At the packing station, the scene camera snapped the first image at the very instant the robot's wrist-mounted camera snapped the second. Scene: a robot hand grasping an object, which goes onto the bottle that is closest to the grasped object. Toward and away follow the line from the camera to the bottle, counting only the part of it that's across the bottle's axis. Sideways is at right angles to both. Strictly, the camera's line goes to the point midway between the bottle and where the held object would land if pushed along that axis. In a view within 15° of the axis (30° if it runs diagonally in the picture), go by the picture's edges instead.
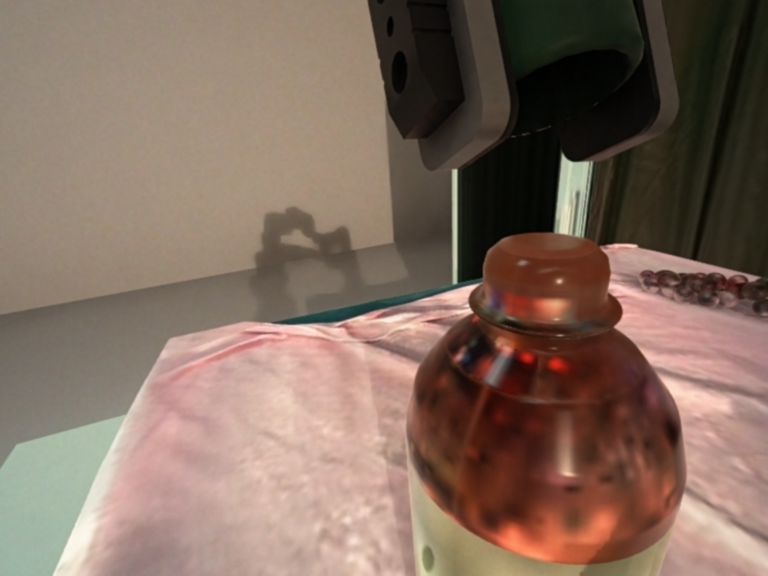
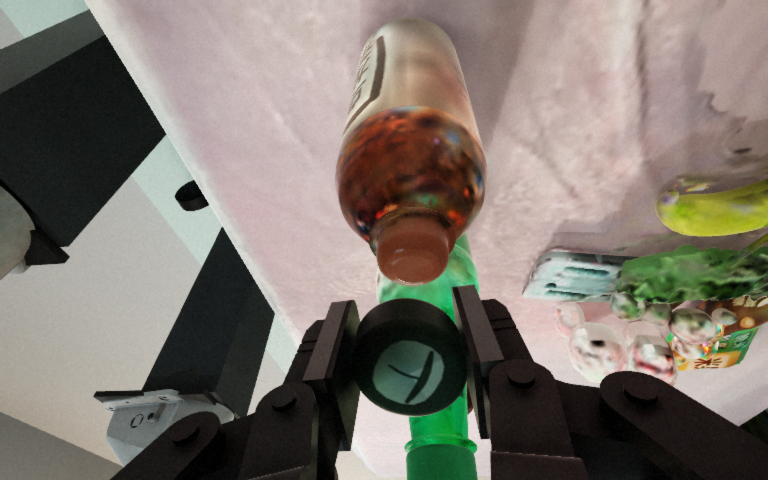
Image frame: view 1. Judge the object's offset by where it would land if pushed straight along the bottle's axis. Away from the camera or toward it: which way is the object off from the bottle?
toward
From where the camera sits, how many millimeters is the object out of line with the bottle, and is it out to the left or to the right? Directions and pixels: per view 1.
1.5 mm, to the left
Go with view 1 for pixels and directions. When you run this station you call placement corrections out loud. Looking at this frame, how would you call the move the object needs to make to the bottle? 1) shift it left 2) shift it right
2
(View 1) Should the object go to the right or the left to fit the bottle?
It should go to the right.
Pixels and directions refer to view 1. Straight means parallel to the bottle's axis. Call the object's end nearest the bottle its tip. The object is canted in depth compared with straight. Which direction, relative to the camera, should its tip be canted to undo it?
Away from the camera
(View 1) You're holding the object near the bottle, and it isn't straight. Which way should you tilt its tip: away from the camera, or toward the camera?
away
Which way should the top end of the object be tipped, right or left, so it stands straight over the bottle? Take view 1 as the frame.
It should be tipped right.
